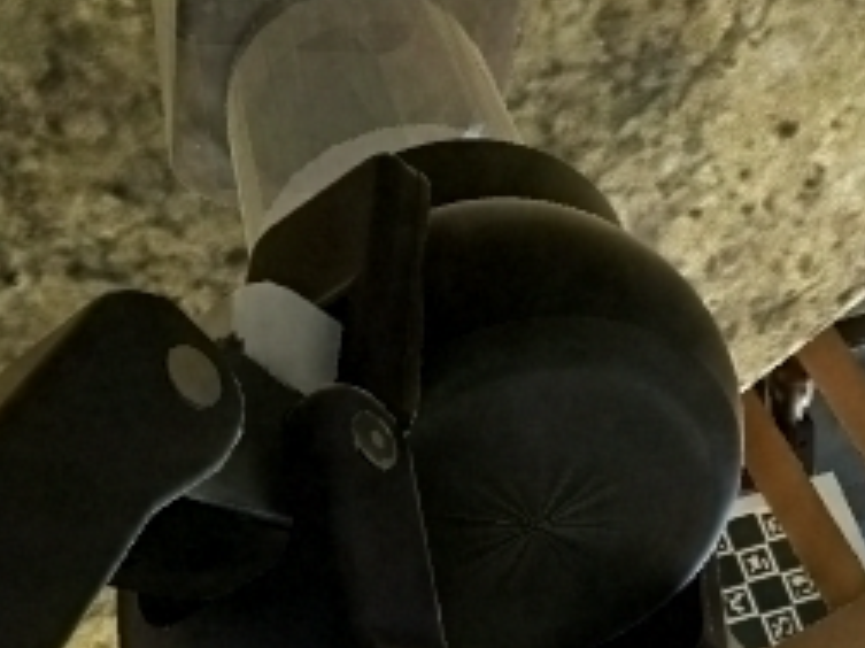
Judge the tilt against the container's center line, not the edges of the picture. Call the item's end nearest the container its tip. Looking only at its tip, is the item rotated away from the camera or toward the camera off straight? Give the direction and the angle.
Away from the camera, 6.3°

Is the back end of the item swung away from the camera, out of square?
No

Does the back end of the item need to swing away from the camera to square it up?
Yes

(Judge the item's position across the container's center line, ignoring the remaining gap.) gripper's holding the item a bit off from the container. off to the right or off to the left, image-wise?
to the right

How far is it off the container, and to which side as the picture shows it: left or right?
4 mm to the right

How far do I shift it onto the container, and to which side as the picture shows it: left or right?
4 mm to the left
